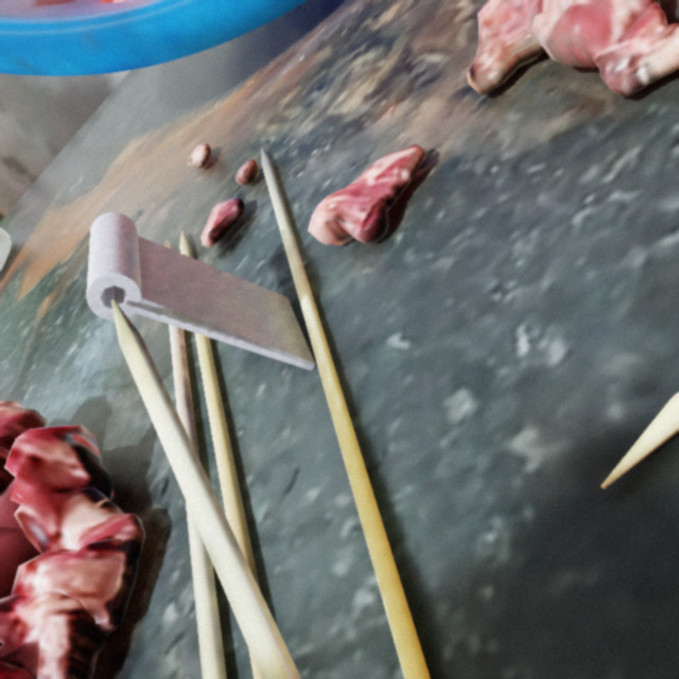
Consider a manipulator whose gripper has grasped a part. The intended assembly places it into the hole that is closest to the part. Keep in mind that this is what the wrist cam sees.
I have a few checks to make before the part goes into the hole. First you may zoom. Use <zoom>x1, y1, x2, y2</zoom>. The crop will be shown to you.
<zoom>50, 260, 170, 380</zoom>
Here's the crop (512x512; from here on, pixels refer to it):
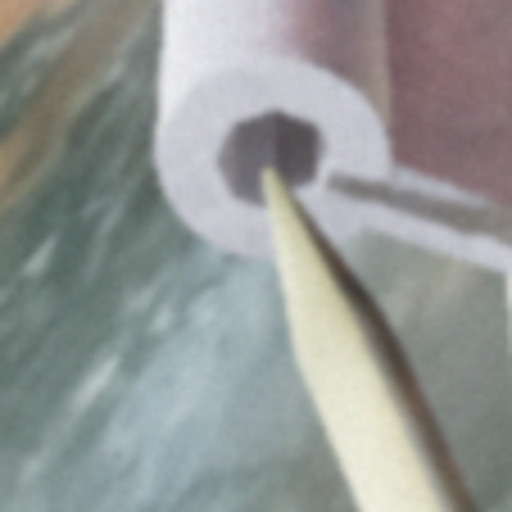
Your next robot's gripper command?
Tilt the part's rear end 13 degrees left and 7 degrees towards the camera, pivoting on its leading end. Then push it straight in.
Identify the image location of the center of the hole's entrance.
x=275, y=161
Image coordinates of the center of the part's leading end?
x=269, y=173
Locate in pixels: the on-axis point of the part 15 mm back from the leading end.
x=344, y=340
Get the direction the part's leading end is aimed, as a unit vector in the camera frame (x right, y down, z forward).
[-0.44, -0.57, 0.69]
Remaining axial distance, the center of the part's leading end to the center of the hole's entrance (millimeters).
1.2 mm
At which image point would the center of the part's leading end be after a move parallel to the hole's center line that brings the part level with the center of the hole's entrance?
x=269, y=162
